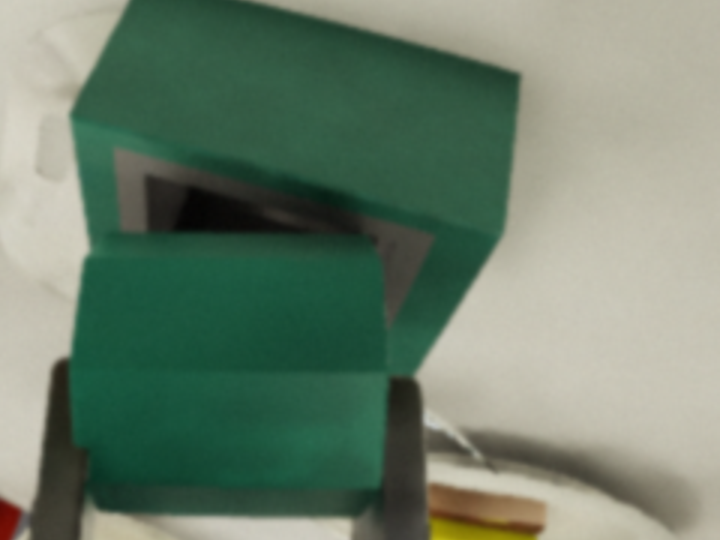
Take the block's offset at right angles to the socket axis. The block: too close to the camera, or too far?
Too close
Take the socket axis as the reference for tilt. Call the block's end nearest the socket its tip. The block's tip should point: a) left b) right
b
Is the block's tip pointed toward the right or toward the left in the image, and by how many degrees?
Toward the left, 14.3°
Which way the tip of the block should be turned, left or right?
It should be turned to the right.
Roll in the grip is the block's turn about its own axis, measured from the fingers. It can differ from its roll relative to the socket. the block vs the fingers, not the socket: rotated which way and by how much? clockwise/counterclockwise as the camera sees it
counterclockwise, 6.5°
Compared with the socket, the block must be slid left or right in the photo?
Right
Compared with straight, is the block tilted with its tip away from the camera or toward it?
It's tilted with its tip away from the camera.
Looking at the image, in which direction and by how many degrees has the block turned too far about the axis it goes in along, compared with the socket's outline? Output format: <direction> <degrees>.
counterclockwise 5.4
